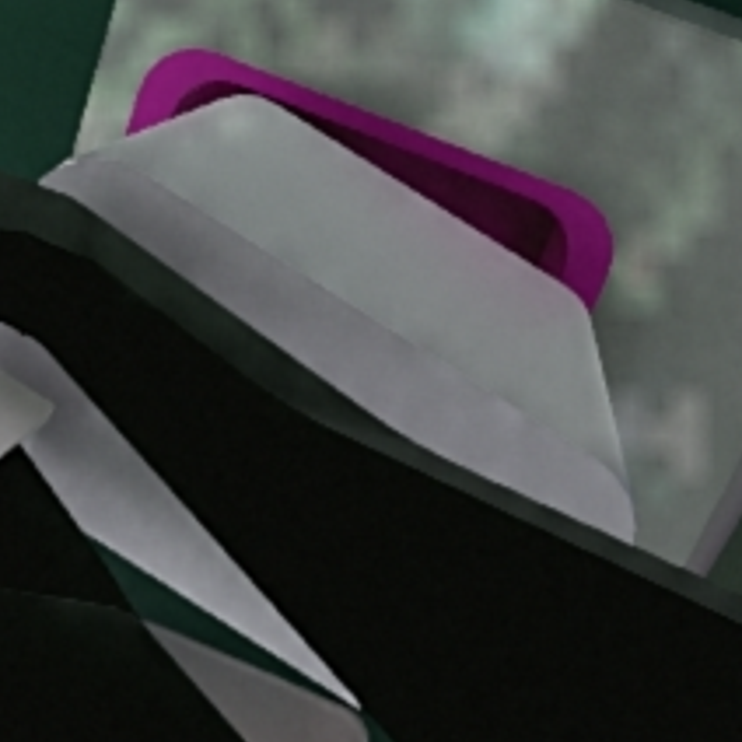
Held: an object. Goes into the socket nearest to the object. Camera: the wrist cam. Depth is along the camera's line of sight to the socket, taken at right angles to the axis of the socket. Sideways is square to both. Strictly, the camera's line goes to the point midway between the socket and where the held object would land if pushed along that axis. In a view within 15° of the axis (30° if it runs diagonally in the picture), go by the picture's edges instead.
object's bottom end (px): [356, 293]
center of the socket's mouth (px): [345, 243]
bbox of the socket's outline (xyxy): [125, 64, 586, 417]
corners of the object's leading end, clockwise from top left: [225, 72], [615, 317], [481, 505], [111, 270]
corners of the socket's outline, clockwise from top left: [187, 64], [586, 220], [498, 417], [125, 264]
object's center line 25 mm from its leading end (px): [323, 357]
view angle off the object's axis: 15.7°
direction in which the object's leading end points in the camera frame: [0.16, -0.20, 0.97]
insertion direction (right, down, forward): [0.21, -0.27, 0.94]
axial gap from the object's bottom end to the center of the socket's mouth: 13.6 mm
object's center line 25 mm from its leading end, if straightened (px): [311, 376]
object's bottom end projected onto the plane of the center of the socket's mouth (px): [374, 258]
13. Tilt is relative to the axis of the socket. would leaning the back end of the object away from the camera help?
yes
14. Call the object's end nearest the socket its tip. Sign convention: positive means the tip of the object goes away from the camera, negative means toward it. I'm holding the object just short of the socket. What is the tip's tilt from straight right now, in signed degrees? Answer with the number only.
5.3
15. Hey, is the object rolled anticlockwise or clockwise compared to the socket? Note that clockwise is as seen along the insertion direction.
clockwise
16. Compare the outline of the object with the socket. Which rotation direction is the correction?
Counterclockwise
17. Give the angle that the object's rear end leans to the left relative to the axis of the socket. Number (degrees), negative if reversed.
-0.2
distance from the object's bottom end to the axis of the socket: 4.1 mm
